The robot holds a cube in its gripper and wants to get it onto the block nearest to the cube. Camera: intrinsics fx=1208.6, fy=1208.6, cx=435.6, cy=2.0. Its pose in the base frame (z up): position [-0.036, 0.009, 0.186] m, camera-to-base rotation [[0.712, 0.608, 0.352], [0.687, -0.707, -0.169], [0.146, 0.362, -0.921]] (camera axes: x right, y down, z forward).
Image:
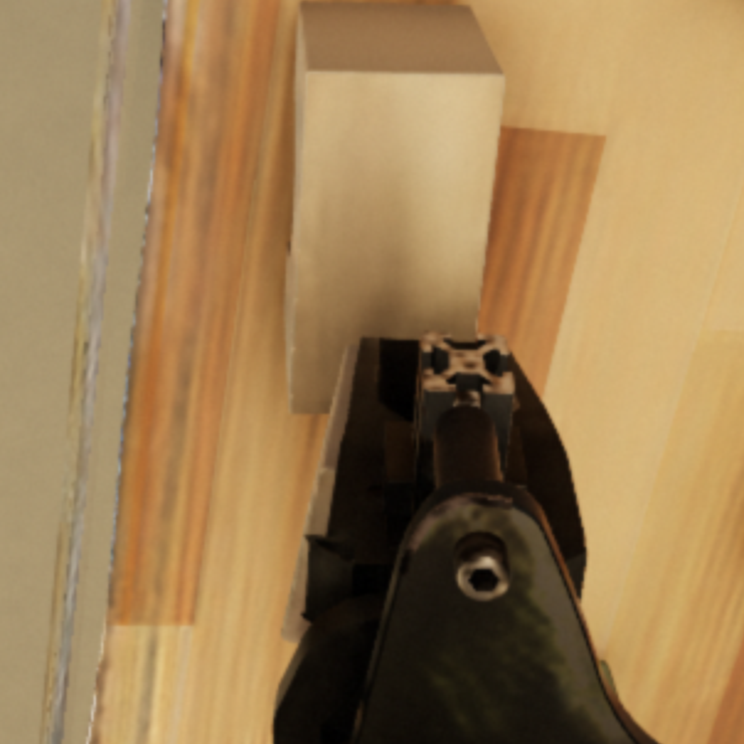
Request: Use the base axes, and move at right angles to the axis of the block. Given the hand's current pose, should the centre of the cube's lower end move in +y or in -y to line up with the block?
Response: +y

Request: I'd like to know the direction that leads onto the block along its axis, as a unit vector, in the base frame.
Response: [0.00, 0.00, -1.00]

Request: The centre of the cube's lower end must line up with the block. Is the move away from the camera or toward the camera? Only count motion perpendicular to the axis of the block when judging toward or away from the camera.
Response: toward

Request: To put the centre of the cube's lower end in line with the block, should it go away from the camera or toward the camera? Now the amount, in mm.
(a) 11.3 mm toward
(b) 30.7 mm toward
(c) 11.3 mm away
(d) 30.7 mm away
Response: b

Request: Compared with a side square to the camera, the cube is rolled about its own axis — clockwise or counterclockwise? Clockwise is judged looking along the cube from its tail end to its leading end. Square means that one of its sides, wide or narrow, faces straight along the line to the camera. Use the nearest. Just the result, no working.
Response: clockwise

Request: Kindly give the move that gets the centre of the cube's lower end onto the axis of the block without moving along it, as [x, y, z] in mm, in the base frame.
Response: [-23.4, 20.0, 0.0]

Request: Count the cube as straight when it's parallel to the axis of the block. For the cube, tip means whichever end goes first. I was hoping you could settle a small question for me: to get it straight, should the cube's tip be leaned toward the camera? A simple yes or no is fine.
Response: Yes

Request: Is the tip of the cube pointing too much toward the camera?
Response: No

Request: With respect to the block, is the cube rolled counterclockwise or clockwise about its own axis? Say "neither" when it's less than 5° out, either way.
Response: clockwise
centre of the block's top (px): (392, 254)
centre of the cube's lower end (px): (417, 439)
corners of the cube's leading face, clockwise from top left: (347, 340), (531, 379), (485, 534), (309, 497)
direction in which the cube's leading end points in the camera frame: [0.04, -0.31, 0.95]
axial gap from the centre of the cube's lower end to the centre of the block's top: 6.0 mm
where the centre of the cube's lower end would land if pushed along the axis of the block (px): (413, 414)
